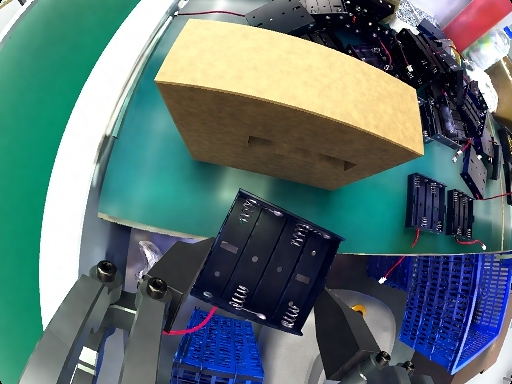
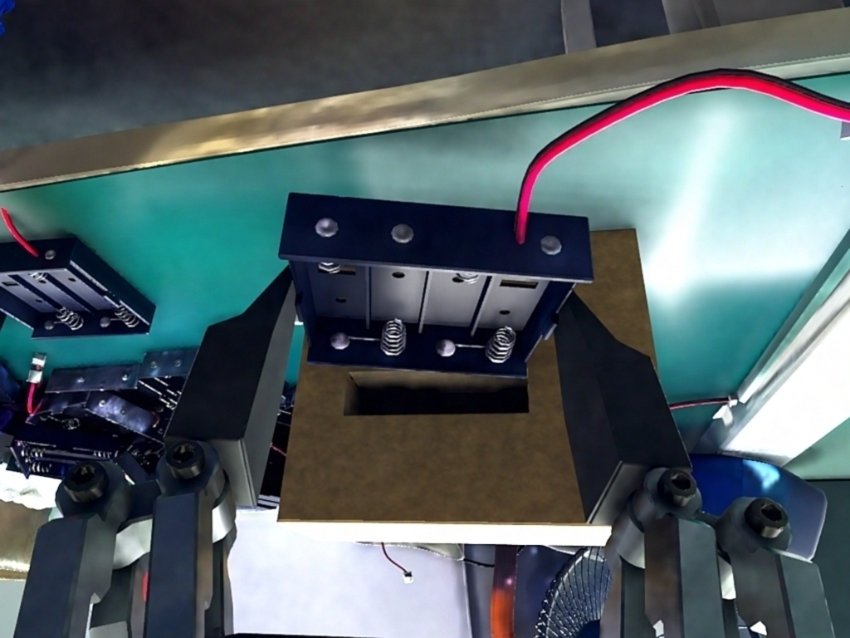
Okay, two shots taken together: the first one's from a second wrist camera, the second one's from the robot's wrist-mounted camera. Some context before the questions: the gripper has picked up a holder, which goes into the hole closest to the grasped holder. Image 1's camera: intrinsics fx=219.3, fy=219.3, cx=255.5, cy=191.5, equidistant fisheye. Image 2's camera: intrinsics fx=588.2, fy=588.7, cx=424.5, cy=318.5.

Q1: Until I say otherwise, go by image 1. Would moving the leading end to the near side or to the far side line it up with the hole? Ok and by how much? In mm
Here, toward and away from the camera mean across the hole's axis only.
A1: near side, 0.4 mm

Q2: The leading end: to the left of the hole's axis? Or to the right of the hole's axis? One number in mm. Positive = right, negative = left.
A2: -0.4

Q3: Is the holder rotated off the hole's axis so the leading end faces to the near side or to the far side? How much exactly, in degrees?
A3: far side, 6°

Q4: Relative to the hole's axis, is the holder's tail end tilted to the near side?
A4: yes

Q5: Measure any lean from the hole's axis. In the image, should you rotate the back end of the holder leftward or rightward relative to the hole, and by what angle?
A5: Rightward, 13°

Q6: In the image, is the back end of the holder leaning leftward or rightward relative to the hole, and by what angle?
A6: Leftward, 13°
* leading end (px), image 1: (292, 215)
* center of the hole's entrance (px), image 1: (302, 154)
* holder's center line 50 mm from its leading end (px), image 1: (253, 300)
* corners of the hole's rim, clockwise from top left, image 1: (249, 135), (357, 164), (344, 171), (247, 146)
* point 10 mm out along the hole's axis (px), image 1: (300, 171)
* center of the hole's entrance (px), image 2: (434, 391)
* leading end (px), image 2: (418, 347)
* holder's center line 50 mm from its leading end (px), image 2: (435, 257)
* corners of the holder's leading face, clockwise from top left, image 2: (313, 315), (524, 330), (525, 379), (307, 365)
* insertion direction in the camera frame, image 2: [0.16, 0.47, 0.87]
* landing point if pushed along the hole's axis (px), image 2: (435, 390)
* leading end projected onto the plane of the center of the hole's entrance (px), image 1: (302, 154)
